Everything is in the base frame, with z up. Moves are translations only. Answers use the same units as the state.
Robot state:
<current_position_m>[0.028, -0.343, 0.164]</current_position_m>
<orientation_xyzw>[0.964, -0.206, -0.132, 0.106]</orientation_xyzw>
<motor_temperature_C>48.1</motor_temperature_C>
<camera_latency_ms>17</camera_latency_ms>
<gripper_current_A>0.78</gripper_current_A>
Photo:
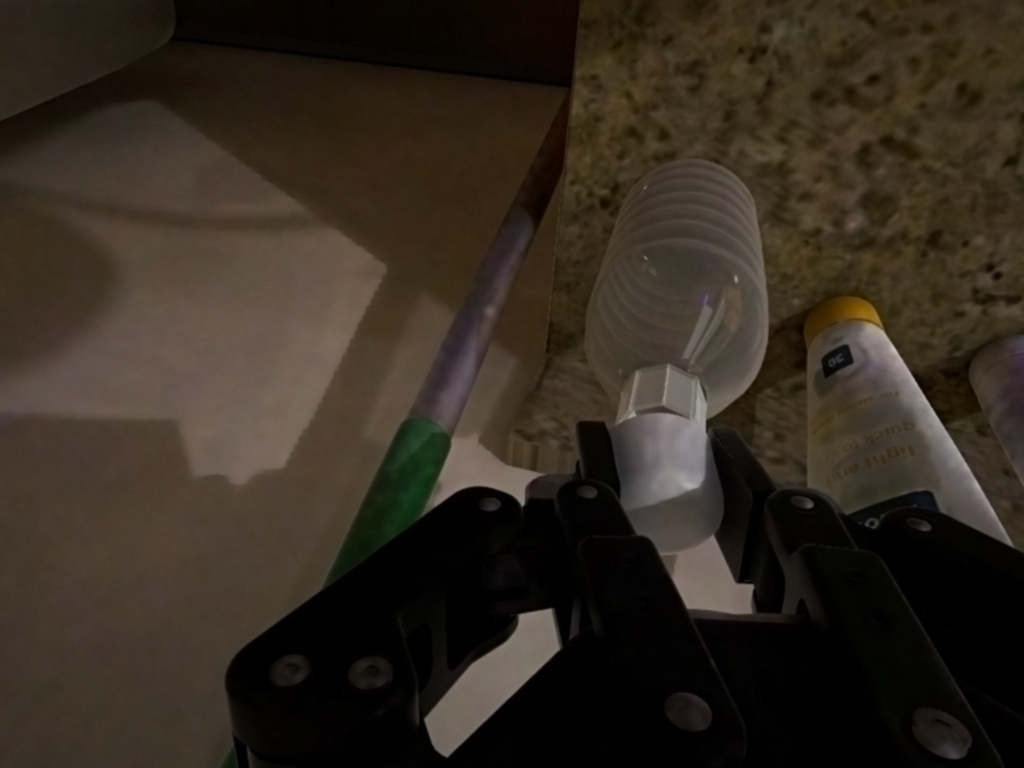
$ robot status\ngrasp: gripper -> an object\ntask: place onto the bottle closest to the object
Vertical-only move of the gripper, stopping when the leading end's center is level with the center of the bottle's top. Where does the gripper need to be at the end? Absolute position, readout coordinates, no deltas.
[0.028, -0.343, 0.157]
